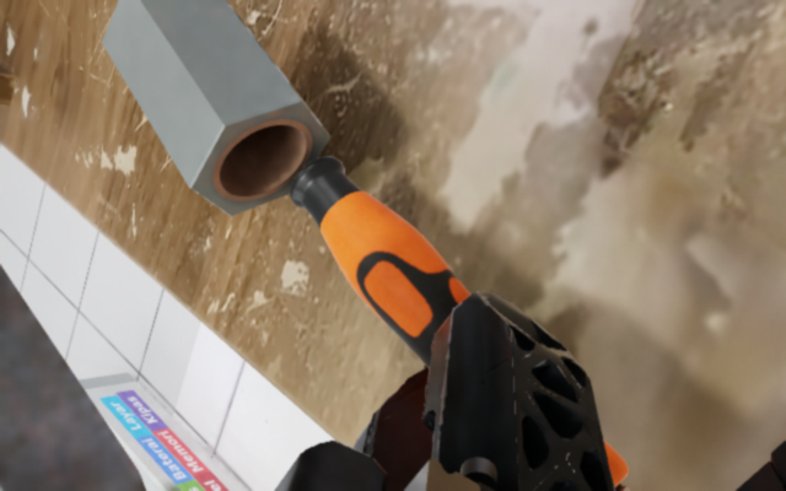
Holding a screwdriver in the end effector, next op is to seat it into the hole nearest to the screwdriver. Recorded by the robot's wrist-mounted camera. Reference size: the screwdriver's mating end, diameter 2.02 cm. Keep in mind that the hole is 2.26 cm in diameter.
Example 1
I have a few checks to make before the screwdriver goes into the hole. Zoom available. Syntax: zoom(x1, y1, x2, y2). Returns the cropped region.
zoom(120, 10, 480, 370)
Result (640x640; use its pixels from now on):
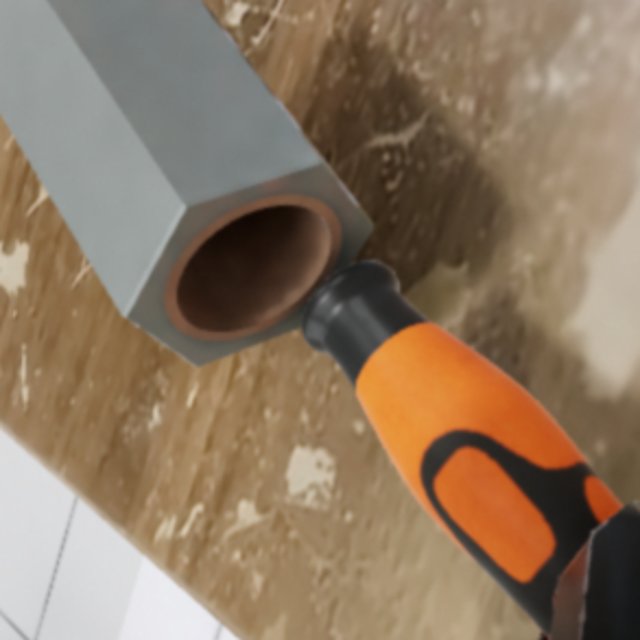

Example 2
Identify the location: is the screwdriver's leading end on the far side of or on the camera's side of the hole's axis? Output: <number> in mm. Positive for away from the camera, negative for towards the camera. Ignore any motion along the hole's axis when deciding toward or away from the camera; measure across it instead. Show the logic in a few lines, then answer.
Leading end at [341, 297], hole at [256, 270]
Gap along the axis ≈ 3.0 mm
Pushed straight in, it lands at [330, 282]
Its miss has a component of 51.6 px away from the camera
Scale that way ≈ 4.28 px/mm
Offset = 51.6 / 4.28 = 12.1 mm
Final answer: 12.1

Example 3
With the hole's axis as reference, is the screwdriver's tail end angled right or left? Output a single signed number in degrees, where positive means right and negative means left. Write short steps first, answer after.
Leading end at [341, 297]
50 mm back along its center line: [568, 553]
If it were straight, that would be at [539, 573]
The difference has a component of 35.6 px right
At about 8.03 px/mm, that's 35.6 / 8.03 = 4.4 mm
Its tail end leans asin(4.4 / 50) = 5° that way, so its leading end points left
Final answer: 5

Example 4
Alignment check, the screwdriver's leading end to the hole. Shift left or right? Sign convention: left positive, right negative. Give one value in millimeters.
7.5

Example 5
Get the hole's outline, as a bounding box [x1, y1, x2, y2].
[176, 205, 330, 332]

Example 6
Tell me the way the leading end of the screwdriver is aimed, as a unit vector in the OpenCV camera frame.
[-0.61, -0.68, 0.40]

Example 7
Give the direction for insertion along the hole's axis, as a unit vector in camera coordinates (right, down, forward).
[-0.54, -0.73, 0.42]

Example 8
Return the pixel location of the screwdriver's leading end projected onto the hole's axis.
[266, 286]
